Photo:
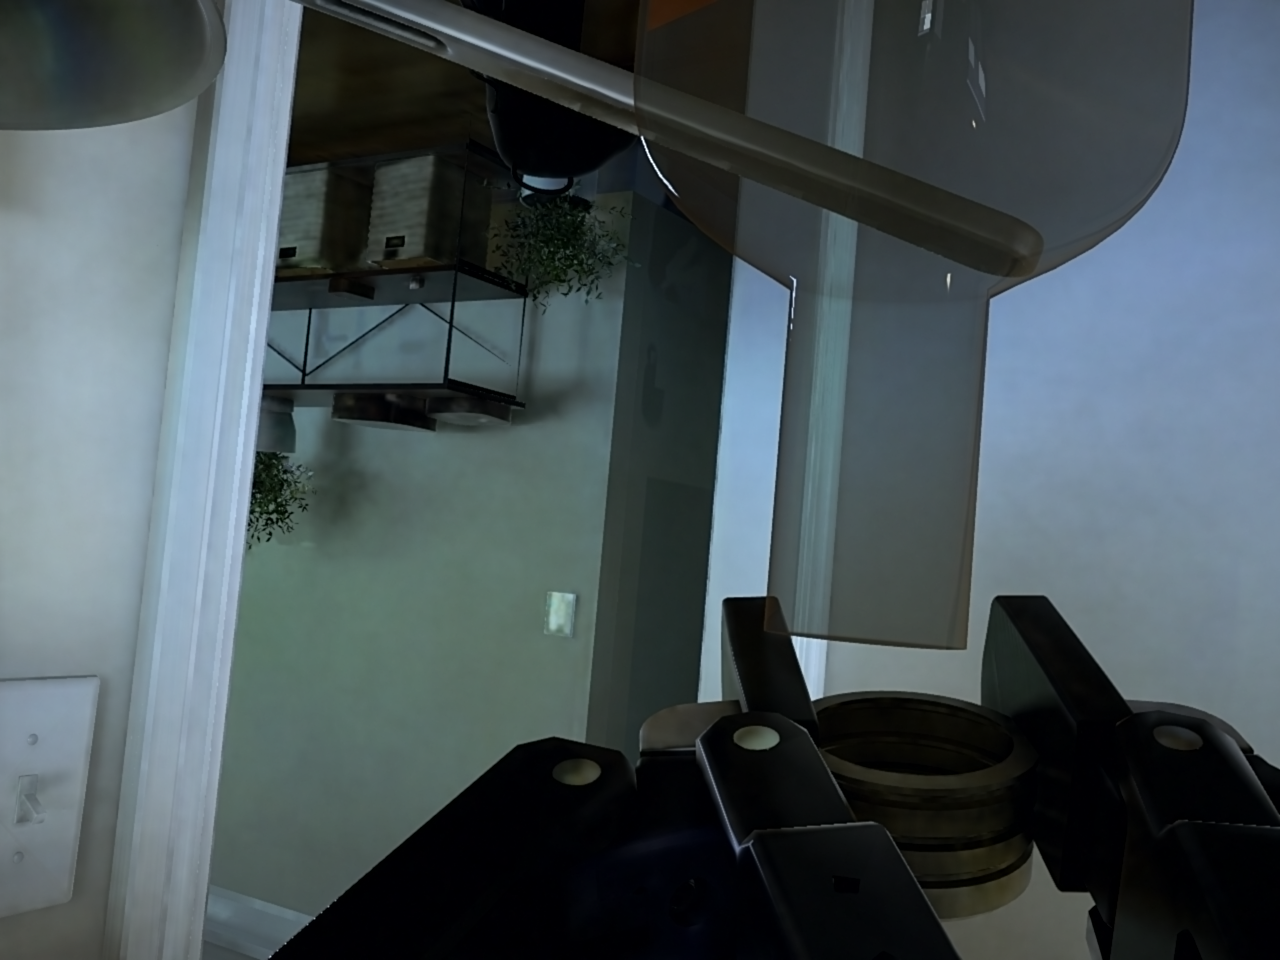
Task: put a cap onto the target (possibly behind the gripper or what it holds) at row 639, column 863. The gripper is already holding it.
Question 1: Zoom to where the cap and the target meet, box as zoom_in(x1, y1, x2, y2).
zoom_in(680, 360, 1280, 960)
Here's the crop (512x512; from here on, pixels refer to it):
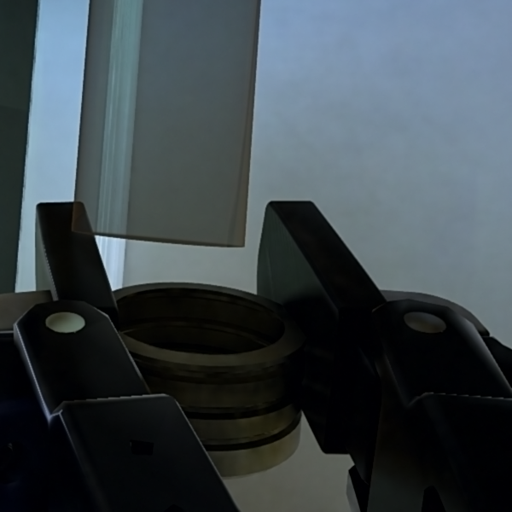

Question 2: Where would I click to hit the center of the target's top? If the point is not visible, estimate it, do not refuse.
[156, 238]

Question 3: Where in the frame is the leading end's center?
[194, 318]

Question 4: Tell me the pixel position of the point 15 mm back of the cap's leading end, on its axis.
[190, 415]

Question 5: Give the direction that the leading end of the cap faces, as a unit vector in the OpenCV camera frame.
[0.00, -0.98, -0.19]

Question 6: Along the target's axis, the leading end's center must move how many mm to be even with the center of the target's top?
10.9 mm

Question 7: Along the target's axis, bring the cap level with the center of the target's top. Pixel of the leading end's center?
[200, 242]

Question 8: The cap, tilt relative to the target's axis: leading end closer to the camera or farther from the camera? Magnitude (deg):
closer, 15°

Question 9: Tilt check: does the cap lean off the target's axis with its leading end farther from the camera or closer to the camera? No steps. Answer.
closer

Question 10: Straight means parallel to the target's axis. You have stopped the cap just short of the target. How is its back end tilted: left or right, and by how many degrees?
Right, 2°

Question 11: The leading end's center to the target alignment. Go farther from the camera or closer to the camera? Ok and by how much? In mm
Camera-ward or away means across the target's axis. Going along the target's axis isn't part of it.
Unclear from this view: somewhere between 5.0 mm closer and 8.0 mm farther. I'd look again from closer, or from another side.

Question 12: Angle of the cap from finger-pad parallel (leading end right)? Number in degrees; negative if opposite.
0
